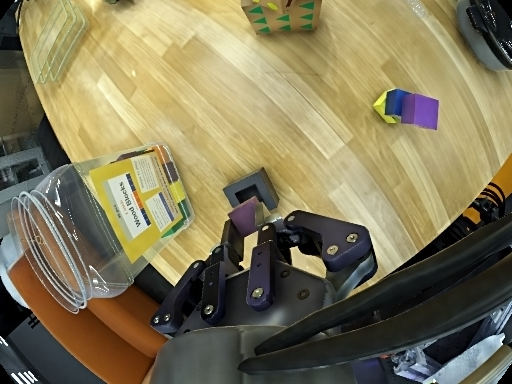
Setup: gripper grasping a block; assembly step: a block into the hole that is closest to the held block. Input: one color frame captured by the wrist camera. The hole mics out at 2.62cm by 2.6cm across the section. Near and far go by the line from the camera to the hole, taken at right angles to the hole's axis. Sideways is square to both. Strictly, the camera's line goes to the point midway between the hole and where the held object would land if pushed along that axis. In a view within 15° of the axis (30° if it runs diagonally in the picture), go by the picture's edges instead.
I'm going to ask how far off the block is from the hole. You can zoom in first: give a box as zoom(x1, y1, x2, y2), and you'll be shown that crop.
zoom(200, 160, 300, 260)
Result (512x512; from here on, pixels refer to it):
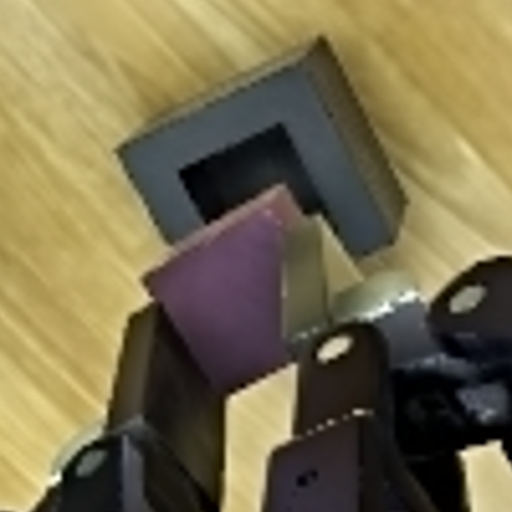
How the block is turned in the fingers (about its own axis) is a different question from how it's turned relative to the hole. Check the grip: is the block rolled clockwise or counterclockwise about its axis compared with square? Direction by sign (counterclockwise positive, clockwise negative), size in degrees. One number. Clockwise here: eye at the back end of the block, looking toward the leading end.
0
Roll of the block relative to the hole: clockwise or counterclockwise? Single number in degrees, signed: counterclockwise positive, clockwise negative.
4
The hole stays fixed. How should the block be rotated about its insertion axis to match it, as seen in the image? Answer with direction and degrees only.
clockwise 4 degrees
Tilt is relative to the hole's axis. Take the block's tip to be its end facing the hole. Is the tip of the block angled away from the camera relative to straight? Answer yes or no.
yes
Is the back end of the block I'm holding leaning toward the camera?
Yes.
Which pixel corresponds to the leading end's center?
(260, 271)
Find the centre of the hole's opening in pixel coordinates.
(256, 200)
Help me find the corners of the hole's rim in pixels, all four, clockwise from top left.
(175, 171), (281, 122), (338, 230), (232, 274)
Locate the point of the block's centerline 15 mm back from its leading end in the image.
(249, 291)
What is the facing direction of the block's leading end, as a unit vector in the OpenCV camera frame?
[0.10, -0.14, 0.99]
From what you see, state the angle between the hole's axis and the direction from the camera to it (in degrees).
24
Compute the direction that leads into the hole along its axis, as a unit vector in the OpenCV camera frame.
[0.20, -0.31, 0.93]
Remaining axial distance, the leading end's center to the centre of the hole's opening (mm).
Unclear at this size: probably 22 to 46 mm. A closer look would settle it.
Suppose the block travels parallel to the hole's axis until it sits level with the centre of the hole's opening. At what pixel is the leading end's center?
(289, 217)
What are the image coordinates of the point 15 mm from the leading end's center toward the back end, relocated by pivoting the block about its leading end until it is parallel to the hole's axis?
(241, 306)
